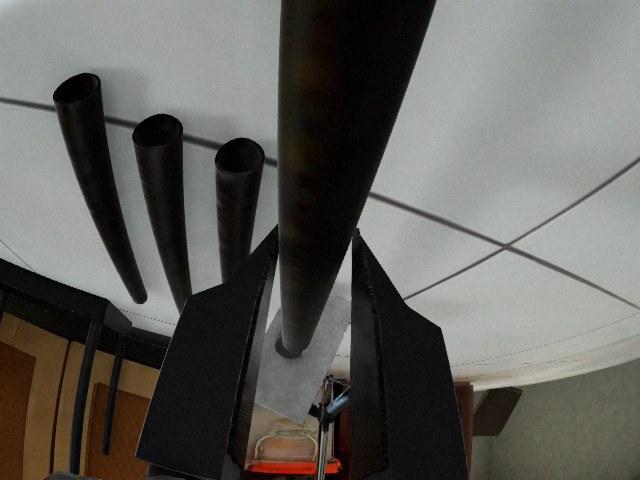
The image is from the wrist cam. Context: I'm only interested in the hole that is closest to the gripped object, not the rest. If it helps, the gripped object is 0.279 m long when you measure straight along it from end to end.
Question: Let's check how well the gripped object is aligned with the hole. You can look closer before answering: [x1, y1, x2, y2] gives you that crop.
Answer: [230, 300, 330, 400]
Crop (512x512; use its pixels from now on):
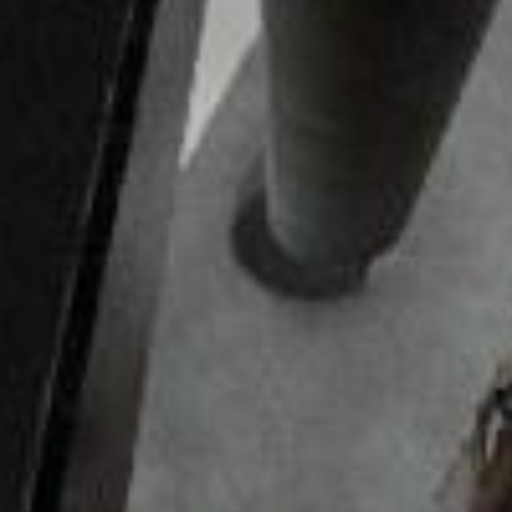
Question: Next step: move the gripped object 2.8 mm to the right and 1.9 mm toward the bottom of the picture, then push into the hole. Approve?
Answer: No. That move goes the wrong way. Swing the gripped object's tail end 3° to the right, pivoting on its leading end. Shift the gripped object 2.8 mm to the left and 1.9 mm toward the bottom of the picture. Then push it straight in.
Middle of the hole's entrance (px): (313, 219)
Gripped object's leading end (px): (338, 201)
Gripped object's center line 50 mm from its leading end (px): (354, 106)
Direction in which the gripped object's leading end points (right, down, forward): [-0.10, 0.49, 0.87]
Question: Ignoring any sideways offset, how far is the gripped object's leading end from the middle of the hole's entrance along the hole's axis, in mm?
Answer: Hard to tell when looking along the axis: roughly 0 to 21 mm. A side view would help.
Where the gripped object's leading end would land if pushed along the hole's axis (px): (336, 205)
